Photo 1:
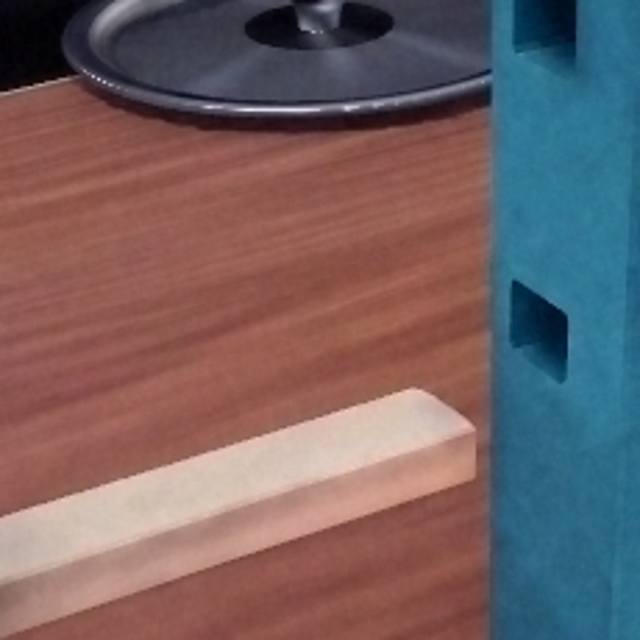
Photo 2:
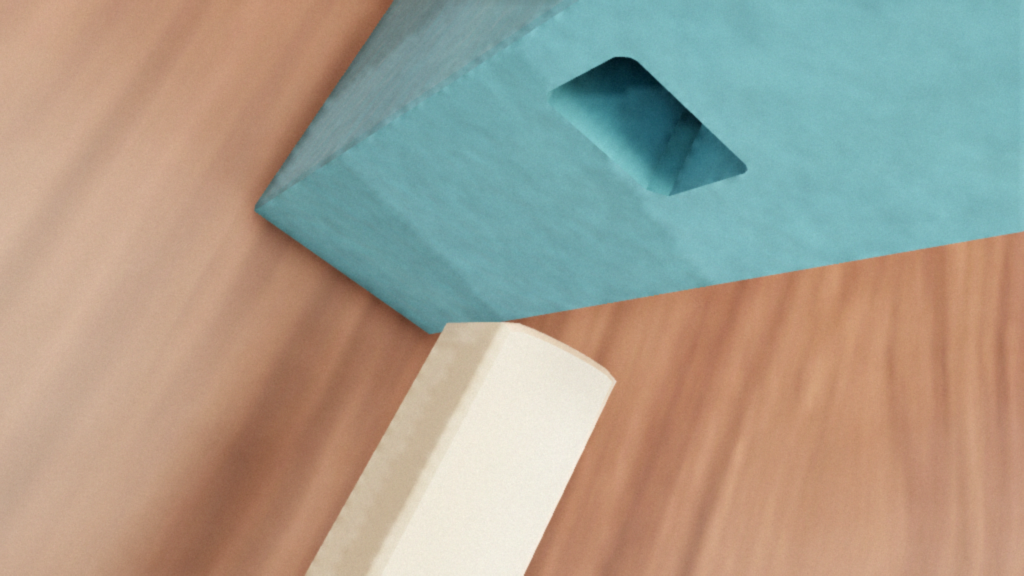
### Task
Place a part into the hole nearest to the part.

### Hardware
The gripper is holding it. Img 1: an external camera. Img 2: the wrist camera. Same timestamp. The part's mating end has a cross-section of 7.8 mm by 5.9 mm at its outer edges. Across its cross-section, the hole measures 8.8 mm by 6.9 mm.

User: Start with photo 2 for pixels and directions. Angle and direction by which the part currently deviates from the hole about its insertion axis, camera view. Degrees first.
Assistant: 6° clockwise
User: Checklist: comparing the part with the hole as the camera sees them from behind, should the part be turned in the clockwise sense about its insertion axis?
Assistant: No
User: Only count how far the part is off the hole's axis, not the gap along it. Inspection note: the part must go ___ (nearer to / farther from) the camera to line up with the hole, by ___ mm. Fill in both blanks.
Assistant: Nearer to, 6 mm
